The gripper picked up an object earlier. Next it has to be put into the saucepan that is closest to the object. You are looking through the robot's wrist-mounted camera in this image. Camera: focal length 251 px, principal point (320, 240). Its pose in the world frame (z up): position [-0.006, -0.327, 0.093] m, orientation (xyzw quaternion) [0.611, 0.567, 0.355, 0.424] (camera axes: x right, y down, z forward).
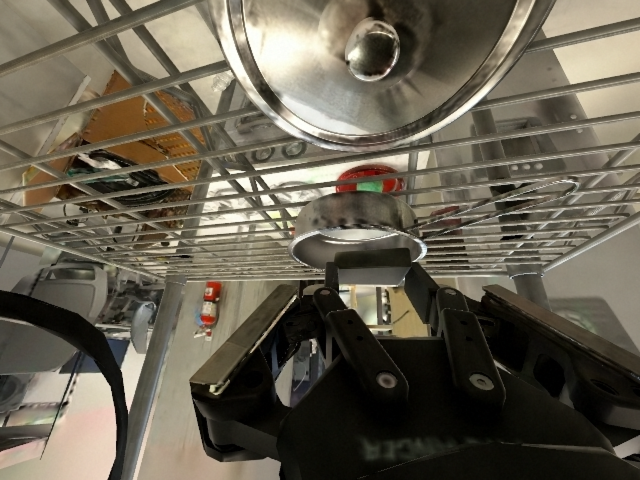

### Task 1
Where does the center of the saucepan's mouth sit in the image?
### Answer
(354, 256)

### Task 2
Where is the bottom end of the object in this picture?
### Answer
(370, 258)

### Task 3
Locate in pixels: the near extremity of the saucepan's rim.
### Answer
(352, 229)

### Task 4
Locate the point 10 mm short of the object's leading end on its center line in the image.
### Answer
(372, 271)

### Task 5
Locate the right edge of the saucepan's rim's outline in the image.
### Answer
(419, 255)

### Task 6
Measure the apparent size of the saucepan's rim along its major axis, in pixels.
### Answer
127

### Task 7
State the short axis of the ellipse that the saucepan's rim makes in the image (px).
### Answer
43

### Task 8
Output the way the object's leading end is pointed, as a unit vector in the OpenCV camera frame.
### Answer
[0.01, -0.87, 0.48]

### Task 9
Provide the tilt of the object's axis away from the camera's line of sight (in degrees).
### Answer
65.6

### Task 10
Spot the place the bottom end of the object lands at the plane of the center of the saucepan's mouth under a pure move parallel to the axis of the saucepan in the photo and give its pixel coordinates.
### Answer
(370, 252)

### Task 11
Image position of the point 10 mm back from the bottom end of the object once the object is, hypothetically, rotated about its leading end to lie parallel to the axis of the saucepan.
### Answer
(371, 272)

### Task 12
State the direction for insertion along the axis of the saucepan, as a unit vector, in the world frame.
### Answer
[0.00, 0.00, -1.00]

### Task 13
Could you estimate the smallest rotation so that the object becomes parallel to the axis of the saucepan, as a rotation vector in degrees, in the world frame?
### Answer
[3, 6, 0]

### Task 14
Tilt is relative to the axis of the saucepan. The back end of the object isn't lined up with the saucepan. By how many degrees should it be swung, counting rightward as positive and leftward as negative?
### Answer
-3.2°

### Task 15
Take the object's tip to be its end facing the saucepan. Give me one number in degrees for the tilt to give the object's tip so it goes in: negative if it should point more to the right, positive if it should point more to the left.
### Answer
-3.2°

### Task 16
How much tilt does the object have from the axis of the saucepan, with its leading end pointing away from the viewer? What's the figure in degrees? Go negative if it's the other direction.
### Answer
+5.6

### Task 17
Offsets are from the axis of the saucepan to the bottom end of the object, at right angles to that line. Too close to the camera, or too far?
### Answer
Too close.
